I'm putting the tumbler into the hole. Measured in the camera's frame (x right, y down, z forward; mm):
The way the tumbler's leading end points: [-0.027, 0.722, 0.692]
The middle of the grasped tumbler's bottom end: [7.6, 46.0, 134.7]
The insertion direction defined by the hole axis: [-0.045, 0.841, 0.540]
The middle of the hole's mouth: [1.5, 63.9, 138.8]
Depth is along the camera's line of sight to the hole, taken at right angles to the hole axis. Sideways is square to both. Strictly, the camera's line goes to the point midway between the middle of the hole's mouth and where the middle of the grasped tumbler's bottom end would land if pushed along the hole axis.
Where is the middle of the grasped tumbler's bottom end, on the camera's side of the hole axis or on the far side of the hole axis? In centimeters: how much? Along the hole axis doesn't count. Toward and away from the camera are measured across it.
far side, 0.68 cm
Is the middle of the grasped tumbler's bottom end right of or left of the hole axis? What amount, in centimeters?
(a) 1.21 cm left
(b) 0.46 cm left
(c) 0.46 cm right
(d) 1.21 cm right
c
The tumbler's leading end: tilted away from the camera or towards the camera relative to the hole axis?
away
